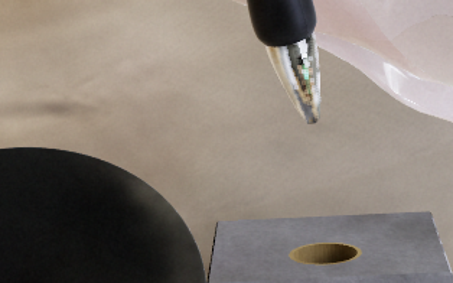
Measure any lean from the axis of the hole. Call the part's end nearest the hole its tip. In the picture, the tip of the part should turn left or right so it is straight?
left
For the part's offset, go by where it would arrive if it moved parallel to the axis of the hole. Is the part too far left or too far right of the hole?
left
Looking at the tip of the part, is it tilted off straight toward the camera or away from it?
Away
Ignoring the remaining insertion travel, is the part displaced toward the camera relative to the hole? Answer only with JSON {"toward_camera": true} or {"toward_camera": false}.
{"toward_camera": false}
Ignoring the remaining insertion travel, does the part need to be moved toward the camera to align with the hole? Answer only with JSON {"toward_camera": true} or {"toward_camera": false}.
{"toward_camera": true}
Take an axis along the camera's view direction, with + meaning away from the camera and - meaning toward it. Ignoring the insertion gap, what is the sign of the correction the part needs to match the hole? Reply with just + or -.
-
